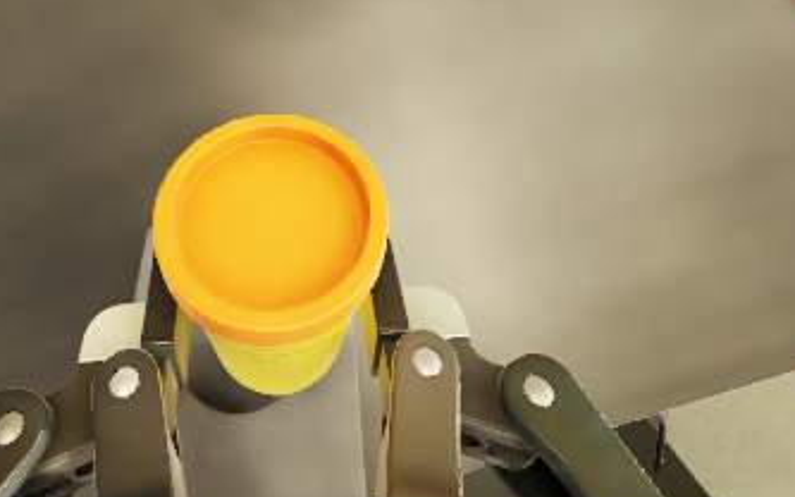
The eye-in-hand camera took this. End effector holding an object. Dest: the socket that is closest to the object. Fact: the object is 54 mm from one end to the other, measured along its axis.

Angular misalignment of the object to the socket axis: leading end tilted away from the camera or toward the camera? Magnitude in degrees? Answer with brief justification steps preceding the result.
If it were straight, the object would be seen about 18° from end-on
It's seen about 23° from end-on
Its back end leans 23 - 18 = 5° away from the camera, so its leading end points toward the camera
=> Toward, 5°
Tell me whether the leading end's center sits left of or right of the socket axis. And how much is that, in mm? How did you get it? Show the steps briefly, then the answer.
Leading end at (278, 316), socket at (241, 329)
Gap along the axis ≈ 18.8 mm
Pushed straight in, it lands at (279, 338)
Its miss has a component of 36.2 px right
Scale that way ≈ 3.36 px/mm
Offset = 36.2 / 3.36 = 10.8 mm
=> Right, 10.8 mm
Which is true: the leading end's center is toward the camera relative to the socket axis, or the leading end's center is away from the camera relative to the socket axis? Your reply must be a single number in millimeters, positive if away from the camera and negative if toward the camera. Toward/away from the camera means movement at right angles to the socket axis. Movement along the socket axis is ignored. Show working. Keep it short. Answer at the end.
Leading end at (278, 316), socket at (241, 329)
Gap along the axis ≈ 18.8 mm
Pushed straight in, it lands at (279, 338)
Its miss has a component of 16.3 px toward the camera
Scale that way ≈ 3.57 px/mm
Offset = 16.3 / 3.57 = 4.6 mm
=> -4.6
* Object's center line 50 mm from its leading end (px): (271, 214)
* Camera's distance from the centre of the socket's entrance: 18.7 cm
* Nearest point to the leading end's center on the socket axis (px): (237, 306)
